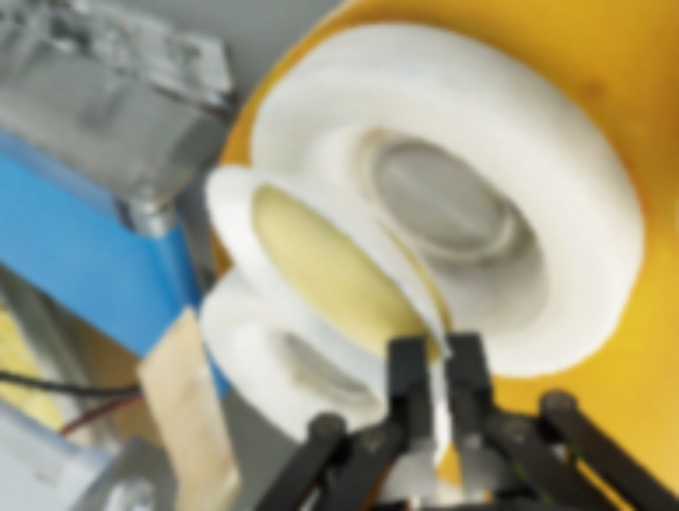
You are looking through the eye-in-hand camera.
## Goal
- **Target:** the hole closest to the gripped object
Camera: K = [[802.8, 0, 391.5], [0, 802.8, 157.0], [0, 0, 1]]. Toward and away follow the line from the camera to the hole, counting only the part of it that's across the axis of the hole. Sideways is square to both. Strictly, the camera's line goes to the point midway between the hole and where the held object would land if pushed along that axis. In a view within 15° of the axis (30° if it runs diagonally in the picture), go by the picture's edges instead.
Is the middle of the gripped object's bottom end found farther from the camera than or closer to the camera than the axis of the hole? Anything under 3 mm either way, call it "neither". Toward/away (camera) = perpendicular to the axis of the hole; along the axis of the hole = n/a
neither
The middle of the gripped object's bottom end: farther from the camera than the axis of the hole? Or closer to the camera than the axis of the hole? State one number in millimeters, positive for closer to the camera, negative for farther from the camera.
+2
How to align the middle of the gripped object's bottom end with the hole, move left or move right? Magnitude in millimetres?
Right, 10 mm
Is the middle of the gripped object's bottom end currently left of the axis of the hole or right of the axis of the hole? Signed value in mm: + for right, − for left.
-10
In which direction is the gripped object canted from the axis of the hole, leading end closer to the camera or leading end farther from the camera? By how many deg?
Closer, 9 deg
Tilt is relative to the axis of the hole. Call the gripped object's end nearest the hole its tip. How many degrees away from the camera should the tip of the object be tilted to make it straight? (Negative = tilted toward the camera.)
9°
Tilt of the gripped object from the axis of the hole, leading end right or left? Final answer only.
Right
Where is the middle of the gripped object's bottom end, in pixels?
(361, 251)
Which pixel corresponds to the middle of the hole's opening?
(417, 240)
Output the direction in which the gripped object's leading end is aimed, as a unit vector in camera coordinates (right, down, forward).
[0.61, -0.62, 0.49]
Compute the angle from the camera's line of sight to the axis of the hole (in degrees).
55 deg
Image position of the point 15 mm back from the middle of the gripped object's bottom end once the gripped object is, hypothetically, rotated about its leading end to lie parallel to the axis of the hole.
(327, 295)
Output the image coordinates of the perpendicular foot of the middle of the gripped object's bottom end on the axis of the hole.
(391, 277)
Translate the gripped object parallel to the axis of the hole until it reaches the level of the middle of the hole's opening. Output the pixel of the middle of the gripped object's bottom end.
(389, 214)
